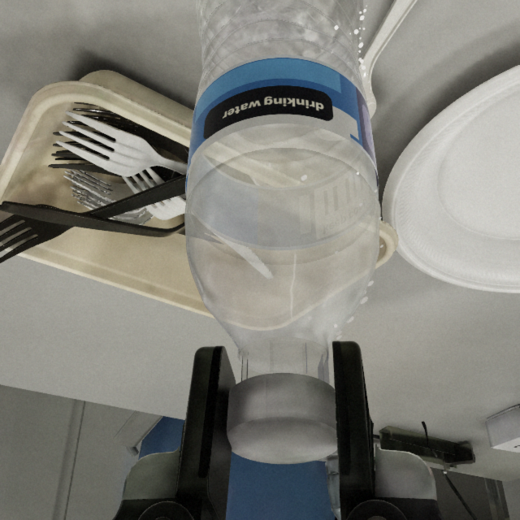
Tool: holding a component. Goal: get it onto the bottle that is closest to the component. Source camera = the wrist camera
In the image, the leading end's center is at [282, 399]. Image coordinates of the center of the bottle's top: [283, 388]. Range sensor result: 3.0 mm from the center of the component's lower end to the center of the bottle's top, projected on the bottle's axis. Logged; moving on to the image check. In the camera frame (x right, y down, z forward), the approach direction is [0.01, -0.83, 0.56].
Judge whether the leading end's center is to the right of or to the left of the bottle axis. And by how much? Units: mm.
0 mm
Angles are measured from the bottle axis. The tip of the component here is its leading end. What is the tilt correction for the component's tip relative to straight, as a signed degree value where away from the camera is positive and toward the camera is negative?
-6°
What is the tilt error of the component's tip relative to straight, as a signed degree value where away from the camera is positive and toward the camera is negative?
+6°
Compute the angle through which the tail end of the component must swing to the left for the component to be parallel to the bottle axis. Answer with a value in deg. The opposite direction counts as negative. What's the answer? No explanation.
0
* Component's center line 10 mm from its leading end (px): [283, 435]
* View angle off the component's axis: 63°
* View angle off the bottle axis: 68°
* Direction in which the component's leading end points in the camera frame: [0.02, -0.77, 0.64]
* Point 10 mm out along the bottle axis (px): [284, 425]
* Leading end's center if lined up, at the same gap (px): [283, 399]
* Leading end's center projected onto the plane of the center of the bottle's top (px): [282, 387]
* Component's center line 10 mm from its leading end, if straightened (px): [283, 437]
